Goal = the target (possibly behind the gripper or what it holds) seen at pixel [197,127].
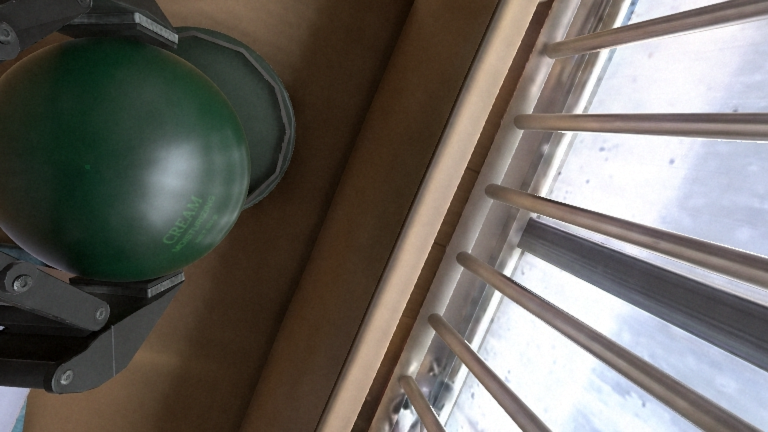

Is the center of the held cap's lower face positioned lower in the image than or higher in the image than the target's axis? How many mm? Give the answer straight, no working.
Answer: 10.5 mm lower
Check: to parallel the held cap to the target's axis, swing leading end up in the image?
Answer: Yes
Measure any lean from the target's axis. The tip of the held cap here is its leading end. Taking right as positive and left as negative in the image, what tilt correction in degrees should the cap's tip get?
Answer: -3°
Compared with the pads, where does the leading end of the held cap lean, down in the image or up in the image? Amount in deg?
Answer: 0°
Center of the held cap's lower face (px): (127, 163)
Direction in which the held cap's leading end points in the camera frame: [-0.23, -0.14, 0.96]
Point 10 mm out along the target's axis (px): (193, 128)
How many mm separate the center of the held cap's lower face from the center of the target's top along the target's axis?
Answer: Hard to tell when looking along the axis: probably 23 to 42 mm. A side view would help.
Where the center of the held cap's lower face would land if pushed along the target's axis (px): (148, 156)
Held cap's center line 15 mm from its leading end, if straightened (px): (112, 169)
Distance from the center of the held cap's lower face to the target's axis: 21.3 mm
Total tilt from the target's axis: 6°
